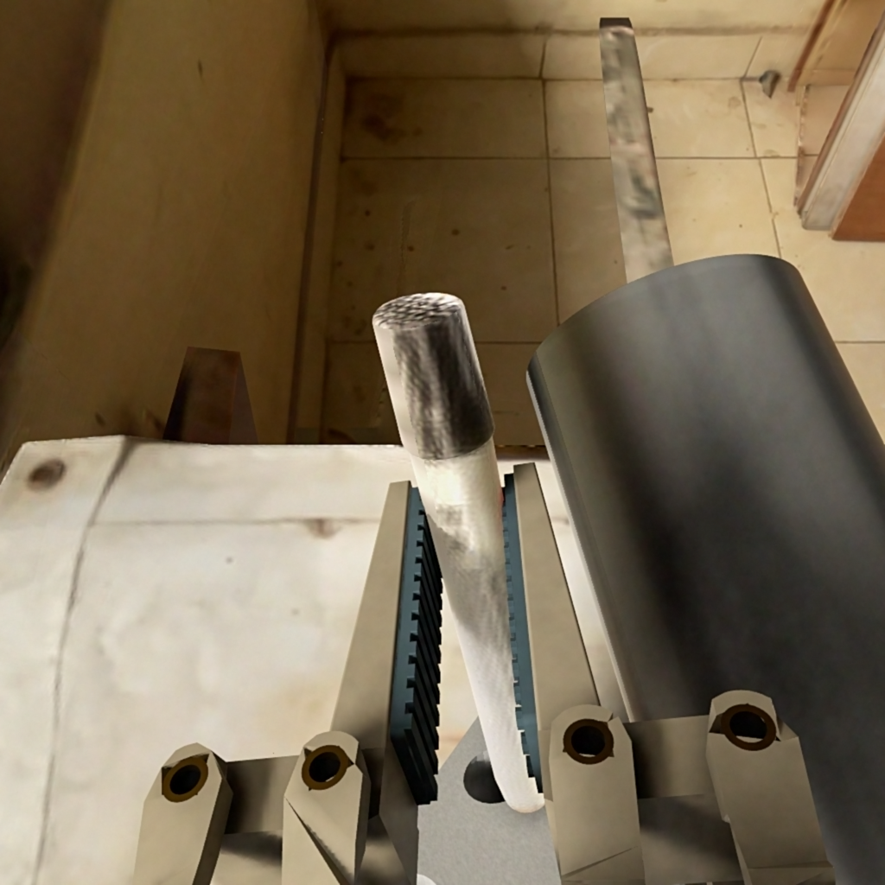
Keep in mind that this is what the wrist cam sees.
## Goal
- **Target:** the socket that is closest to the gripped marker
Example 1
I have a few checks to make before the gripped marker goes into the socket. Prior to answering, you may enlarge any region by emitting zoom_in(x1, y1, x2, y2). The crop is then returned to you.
zoom_in(360, 575, 670, 885)
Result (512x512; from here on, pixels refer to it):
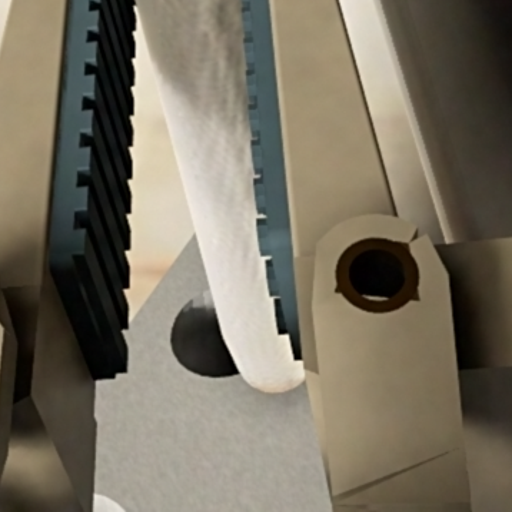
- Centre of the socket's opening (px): (220, 330)
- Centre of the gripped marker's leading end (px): (275, 356)
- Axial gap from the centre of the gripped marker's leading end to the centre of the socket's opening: 3.8 mm
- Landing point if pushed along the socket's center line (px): (278, 373)
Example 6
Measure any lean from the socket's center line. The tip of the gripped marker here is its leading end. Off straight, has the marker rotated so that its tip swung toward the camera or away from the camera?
Away from the camera
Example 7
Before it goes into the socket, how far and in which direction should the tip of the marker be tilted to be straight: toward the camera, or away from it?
9° toward the camera
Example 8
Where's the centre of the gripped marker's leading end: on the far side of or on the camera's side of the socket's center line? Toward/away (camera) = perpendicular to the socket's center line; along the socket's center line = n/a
Camera's side
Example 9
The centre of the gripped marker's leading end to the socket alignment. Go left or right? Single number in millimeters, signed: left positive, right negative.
8.1
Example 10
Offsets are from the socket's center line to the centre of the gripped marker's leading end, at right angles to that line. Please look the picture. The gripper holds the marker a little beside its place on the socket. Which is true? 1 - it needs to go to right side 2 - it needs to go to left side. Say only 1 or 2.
2
